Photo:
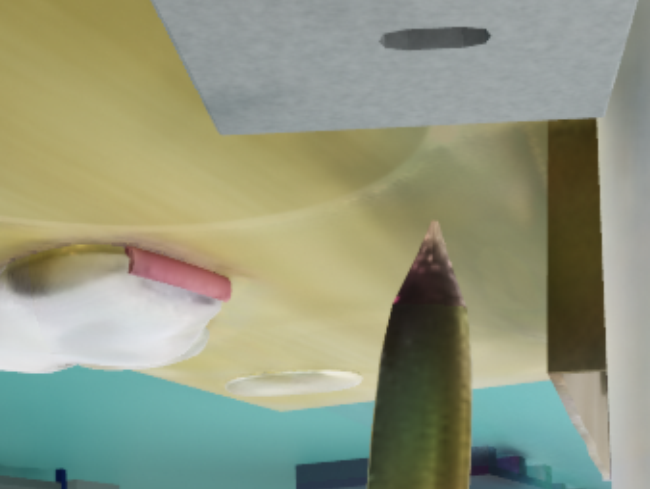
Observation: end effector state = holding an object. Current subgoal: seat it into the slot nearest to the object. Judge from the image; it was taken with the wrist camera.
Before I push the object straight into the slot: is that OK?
Not yet. Swing the object's rear end 6 degrees right and 12 degrees farther from the camera, pivoting on its leading end. Move the object 1.5 mm right. Then push it straight in.
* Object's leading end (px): [435, 220]
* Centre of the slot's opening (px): [435, 38]
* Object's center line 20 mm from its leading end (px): [427, 335]
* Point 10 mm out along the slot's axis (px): [438, 99]
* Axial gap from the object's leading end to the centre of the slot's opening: 29.7 mm
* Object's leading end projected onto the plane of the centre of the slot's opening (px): [425, 38]
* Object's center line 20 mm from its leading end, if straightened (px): [441, 344]
